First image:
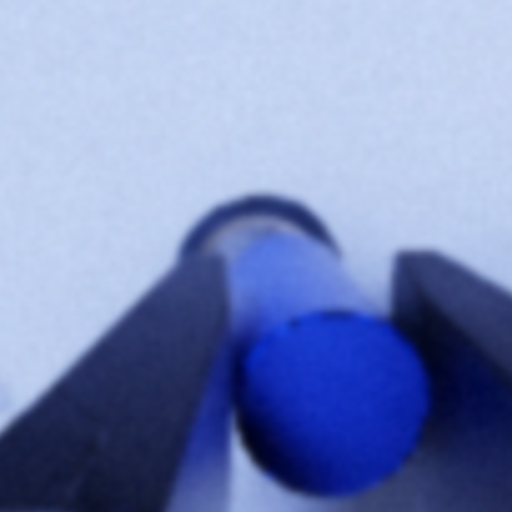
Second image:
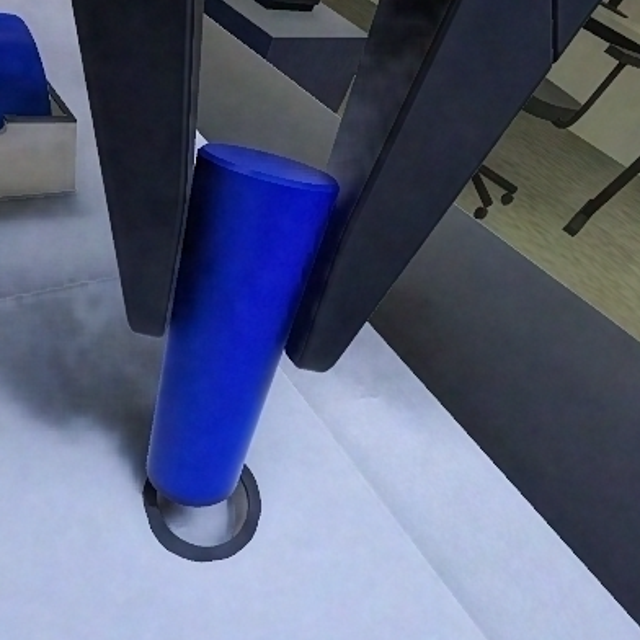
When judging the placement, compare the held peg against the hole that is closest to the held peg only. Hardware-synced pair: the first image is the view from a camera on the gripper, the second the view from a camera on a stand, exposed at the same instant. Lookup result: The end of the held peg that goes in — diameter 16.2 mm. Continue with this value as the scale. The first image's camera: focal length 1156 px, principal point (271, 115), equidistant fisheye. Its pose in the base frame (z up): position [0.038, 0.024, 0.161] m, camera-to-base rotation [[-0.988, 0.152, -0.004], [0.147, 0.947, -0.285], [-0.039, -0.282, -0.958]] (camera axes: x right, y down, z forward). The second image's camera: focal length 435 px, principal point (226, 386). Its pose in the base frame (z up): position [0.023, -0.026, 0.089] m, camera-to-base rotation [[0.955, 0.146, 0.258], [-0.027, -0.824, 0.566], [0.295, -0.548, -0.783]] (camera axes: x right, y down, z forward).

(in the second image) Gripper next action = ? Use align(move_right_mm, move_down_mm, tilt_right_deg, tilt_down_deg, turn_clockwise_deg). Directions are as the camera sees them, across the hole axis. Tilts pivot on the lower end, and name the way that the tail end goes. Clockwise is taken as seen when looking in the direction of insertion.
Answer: align(3.3, 3.0, 4, 18, 0)
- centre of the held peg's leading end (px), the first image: (286, 296)
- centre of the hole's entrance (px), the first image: (258, 280)
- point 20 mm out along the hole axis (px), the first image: (249, 254)
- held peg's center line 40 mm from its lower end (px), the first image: (319, 376)
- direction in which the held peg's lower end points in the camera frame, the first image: [-0.06, -0.02, 1.00]
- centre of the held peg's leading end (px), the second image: (192, 471)
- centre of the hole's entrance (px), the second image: (204, 497)
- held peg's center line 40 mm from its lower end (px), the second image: (249, 250)
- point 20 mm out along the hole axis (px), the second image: (239, 448)
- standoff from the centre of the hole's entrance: 3.8 mm
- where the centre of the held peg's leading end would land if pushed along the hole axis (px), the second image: (187, 479)
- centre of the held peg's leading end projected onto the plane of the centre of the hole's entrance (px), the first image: (287, 300)
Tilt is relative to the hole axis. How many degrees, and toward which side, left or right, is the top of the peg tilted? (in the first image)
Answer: 6 degrees, right
